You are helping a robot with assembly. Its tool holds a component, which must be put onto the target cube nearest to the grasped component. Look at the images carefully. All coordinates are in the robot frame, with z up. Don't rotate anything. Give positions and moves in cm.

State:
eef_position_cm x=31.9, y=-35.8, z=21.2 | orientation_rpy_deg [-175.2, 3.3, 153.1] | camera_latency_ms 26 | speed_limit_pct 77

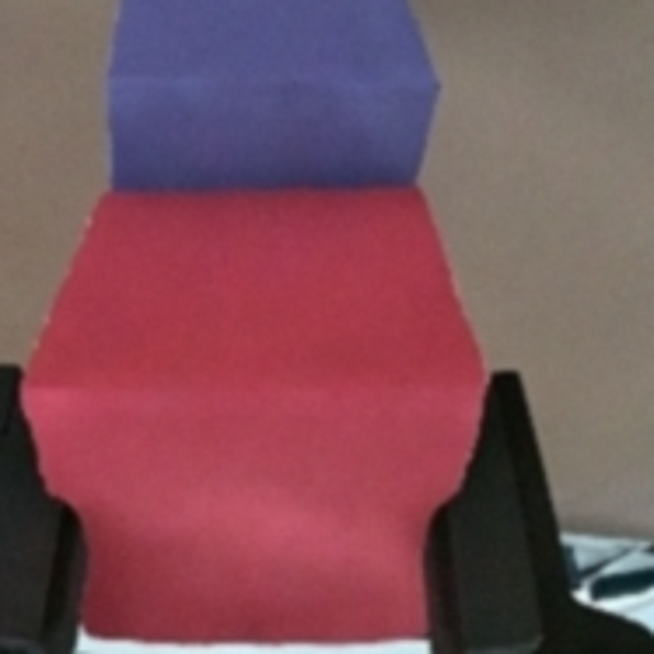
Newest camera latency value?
26 ms

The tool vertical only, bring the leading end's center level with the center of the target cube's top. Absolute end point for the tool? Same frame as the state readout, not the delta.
x=31.9, y=-35.8, z=20.2

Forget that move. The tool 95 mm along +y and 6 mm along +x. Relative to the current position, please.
x=0.6, y=9.5, z=0.0
